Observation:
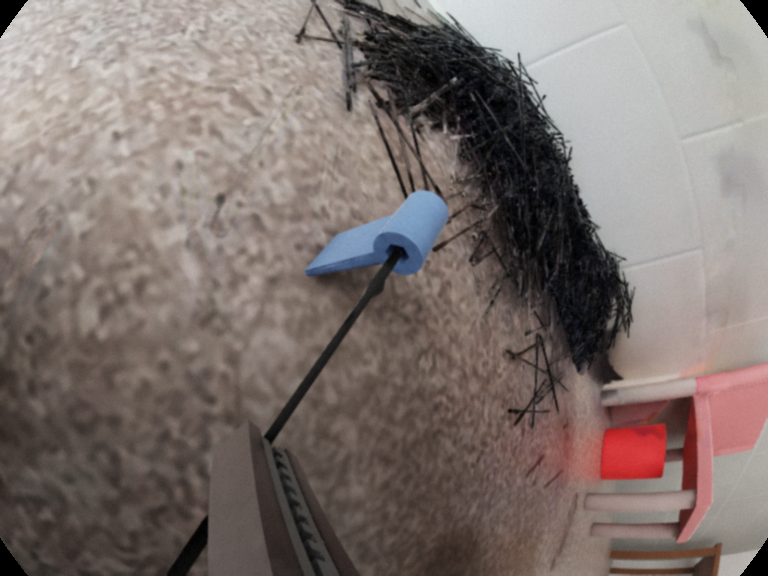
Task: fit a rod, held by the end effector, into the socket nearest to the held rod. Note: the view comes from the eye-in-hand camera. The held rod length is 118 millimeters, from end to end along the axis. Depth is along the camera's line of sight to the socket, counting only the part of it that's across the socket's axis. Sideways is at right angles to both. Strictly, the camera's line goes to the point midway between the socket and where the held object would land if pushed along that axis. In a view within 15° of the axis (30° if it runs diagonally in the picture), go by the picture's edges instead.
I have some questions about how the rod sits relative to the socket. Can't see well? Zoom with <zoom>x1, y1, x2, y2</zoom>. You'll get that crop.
<zoom>330, 200, 460, 330</zoom>
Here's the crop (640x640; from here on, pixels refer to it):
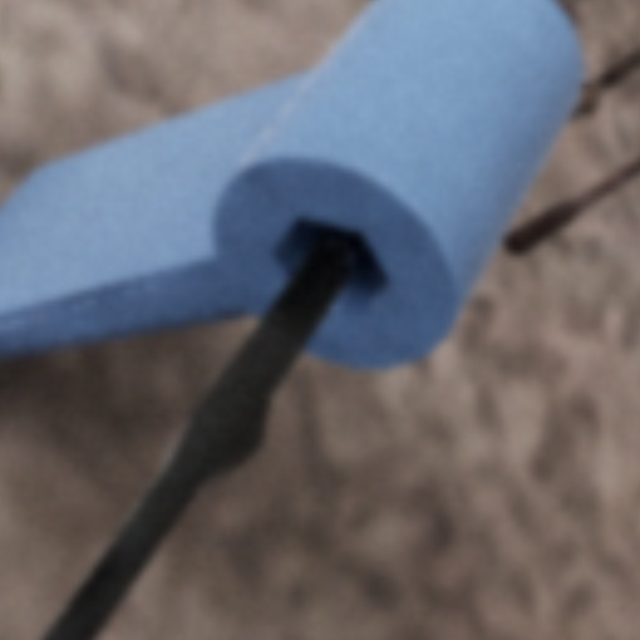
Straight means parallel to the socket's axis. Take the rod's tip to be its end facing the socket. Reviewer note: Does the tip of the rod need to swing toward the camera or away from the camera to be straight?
The tip needs to swing 3.8° toward the camera.
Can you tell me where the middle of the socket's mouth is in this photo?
(331, 268)
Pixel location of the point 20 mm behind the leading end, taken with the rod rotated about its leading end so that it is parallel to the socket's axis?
(215, 439)
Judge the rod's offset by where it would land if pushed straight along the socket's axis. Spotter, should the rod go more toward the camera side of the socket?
No
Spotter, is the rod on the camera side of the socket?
Yes
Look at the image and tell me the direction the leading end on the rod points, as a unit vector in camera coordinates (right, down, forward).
[0.42, -0.63, 0.65]
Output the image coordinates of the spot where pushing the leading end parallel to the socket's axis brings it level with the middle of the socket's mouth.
(353, 233)
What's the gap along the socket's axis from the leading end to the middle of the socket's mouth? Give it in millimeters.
2 mm
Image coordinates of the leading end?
(340, 253)
